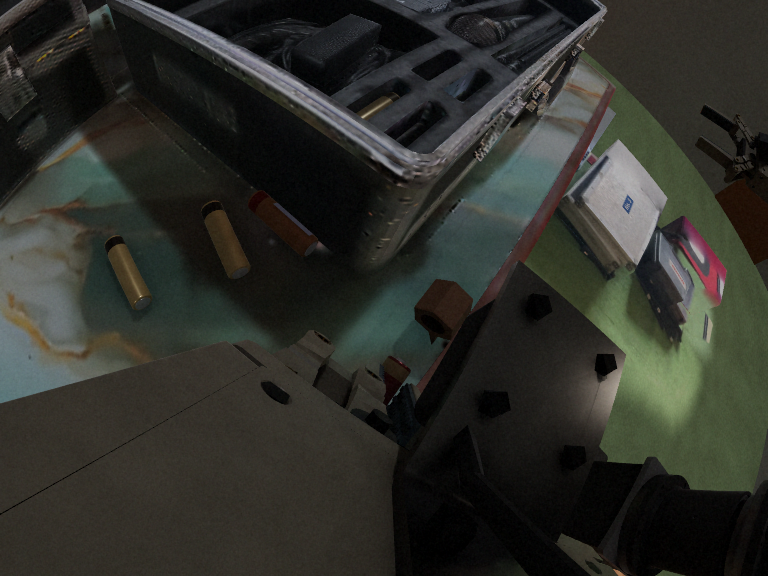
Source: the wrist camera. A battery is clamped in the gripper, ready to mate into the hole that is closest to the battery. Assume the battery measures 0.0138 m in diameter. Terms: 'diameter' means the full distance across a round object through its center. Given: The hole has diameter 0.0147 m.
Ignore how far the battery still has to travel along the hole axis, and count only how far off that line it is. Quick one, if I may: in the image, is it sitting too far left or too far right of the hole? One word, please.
left
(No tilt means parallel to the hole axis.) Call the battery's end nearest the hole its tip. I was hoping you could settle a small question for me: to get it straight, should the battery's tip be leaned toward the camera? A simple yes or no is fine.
No
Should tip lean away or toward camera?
away
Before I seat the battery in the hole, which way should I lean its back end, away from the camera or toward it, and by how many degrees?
Toward the camera, by 10 degrees.
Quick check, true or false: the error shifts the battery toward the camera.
False
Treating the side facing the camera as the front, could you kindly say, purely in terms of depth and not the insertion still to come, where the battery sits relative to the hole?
Behind it
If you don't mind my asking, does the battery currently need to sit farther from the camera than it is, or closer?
closer
